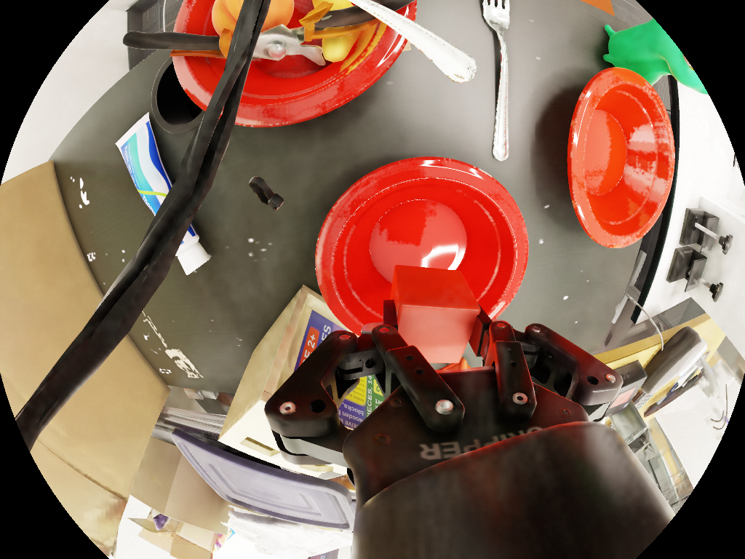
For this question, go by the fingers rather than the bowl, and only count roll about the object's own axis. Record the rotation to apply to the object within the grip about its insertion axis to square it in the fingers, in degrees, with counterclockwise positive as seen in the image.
+6°
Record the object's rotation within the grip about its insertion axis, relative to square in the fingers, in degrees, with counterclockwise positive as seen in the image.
-6°
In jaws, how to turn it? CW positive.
-6°
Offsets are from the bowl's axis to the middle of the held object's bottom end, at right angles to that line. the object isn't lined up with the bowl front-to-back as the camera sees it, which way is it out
back, away from the camera
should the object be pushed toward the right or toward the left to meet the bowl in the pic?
toward the right
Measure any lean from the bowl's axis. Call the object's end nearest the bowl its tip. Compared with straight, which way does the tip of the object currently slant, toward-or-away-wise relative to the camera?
Away from the camera
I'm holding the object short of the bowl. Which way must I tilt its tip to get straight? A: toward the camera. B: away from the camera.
A
